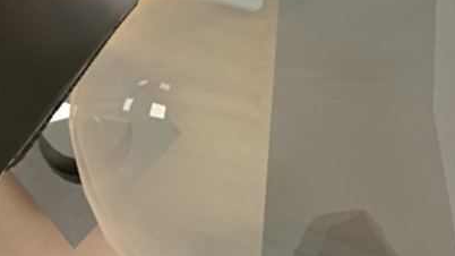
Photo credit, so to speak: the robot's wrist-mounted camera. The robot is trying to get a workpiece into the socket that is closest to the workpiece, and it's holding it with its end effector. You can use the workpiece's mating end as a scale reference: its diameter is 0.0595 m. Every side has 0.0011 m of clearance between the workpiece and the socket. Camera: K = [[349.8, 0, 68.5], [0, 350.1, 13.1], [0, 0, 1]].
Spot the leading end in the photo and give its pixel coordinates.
(84, 107)
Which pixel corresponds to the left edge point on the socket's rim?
(37, 132)
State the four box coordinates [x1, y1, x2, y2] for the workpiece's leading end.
[35, 58, 130, 159]
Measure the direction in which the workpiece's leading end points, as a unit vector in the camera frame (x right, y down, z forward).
[-0.21, 0.22, 0.95]
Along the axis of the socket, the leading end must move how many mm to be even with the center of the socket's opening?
Can't tell exactly from nearly end-on: about 5 to 30 mm. A side view would settle it.
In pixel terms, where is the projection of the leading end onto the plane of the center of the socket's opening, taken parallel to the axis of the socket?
(80, 106)
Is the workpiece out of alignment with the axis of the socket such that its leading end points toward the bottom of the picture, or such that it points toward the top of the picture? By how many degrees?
Up, 1 deg
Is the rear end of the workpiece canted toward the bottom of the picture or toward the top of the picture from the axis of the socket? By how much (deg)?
Down, 1 deg
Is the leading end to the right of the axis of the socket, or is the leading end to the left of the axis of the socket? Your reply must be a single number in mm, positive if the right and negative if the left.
-3.2
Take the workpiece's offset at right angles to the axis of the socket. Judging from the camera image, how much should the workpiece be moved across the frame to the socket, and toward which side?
3.2 mm toward the right
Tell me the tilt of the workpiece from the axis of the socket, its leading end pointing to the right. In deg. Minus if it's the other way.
-3
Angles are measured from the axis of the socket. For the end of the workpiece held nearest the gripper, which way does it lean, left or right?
right
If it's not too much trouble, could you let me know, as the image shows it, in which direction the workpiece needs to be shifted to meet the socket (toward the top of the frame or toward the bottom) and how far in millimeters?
Toward the bottom of the frame, 15.5 mm
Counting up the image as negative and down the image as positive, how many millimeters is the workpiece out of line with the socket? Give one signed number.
-15.5 mm
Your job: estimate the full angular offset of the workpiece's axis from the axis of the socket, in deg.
3 deg
